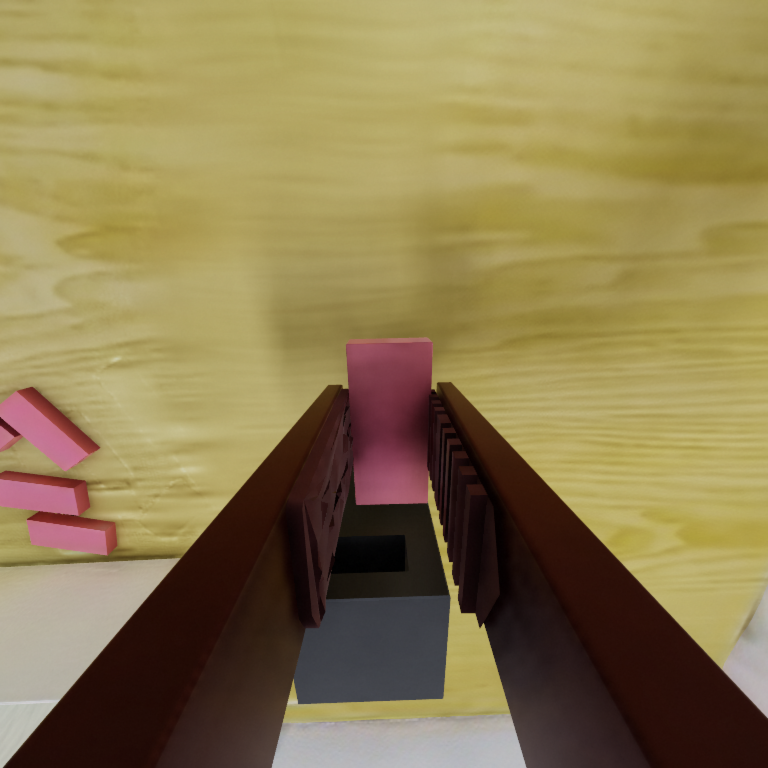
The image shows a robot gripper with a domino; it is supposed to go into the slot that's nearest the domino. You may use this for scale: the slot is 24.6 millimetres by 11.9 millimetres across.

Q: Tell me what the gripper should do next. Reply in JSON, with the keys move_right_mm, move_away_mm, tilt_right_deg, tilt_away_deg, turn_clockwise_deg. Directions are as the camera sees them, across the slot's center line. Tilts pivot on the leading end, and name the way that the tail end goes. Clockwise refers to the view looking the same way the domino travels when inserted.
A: {"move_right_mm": -8.5, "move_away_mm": -5.8, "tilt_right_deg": 0, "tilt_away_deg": 0, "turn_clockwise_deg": 0}
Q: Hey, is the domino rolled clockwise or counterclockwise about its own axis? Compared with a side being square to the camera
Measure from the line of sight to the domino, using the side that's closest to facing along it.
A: counterclockwise
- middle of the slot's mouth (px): x=363, y=553
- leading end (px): x=391, y=495
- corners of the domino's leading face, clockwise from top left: x=357, y=488, x=424, y=486, x=428, y=503, x=355, y=505
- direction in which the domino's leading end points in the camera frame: [0.02, 0.95, 0.31]
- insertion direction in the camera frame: [0.02, 0.95, 0.31]
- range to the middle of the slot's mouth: 9.4 cm
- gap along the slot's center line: 14.5 mm
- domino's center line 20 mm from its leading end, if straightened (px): x=390, y=433
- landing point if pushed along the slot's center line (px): x=392, y=534
